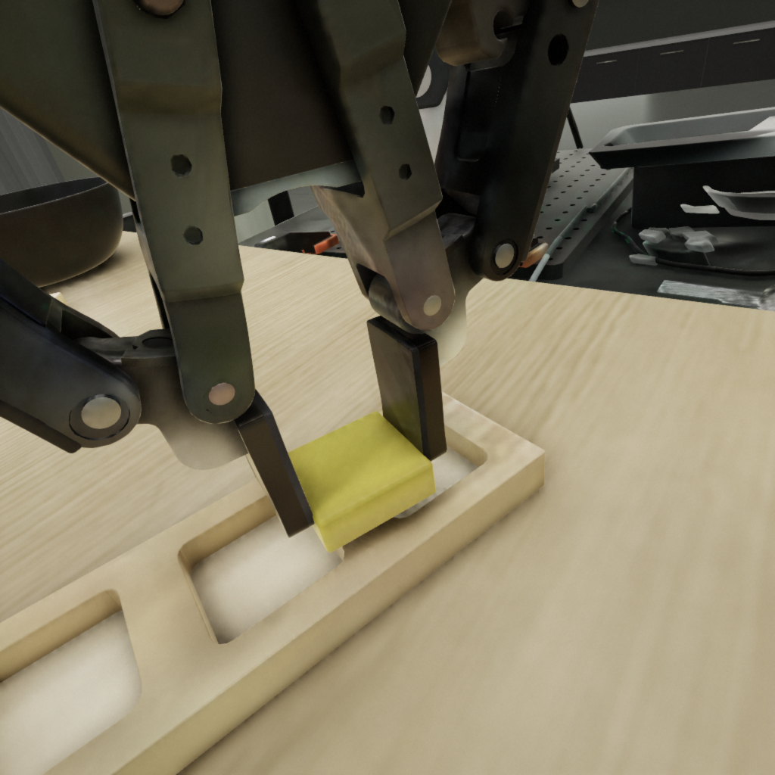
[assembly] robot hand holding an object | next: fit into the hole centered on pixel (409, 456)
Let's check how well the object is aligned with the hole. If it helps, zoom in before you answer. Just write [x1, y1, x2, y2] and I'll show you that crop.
[140, 290, 620, 770]
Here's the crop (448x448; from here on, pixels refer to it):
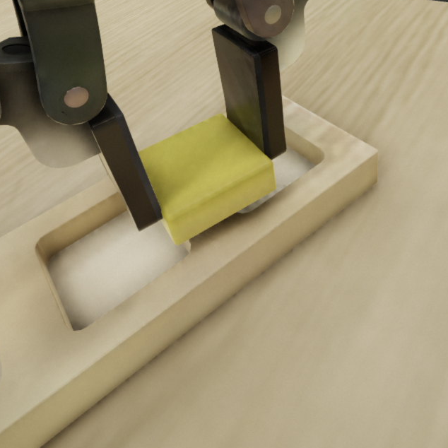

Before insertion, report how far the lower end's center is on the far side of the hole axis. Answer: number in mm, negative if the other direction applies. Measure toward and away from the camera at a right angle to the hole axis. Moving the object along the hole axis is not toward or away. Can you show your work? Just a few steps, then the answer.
Lower end at [204, 185], hole at [251, 155]
Gap along the axis ≈ 5.8 mm
Pushed straight in, it lands at [208, 199]
Its miss has a component of 33.2 px closer to the camera
Scale that way ≈ 2.27 px/mm
Offset = 33.2 / 2.27 = 14.6 mm
Answer: -14.6

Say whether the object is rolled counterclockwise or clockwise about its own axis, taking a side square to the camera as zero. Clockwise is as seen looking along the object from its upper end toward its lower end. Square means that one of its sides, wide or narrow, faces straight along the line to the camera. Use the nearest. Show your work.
Across its lower end, its midline runs from [155, 212] to [250, 161]
Square to the camera, that would run from [151, 201] to [256, 170]
So it's rolled about 17° counterclockwise
Answer: Counterclockwise

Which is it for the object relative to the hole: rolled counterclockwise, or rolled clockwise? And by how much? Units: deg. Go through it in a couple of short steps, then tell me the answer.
Across its lower end, its midline runs from [155, 212] to [250, 161]
Matched to the hole, that would run from [157, 215] to [247, 158]
So it's rolled about 6° clockwise
Answer: 6° clockwise
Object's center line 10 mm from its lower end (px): [198, 160]
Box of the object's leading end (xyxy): [137, 137, 278, 248]
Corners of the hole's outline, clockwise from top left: [177, 155], [258, 108], [330, 155], [241, 217]
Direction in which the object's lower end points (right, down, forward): [0.15, 0.82, 0.55]
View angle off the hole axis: 48°
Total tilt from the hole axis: 0°
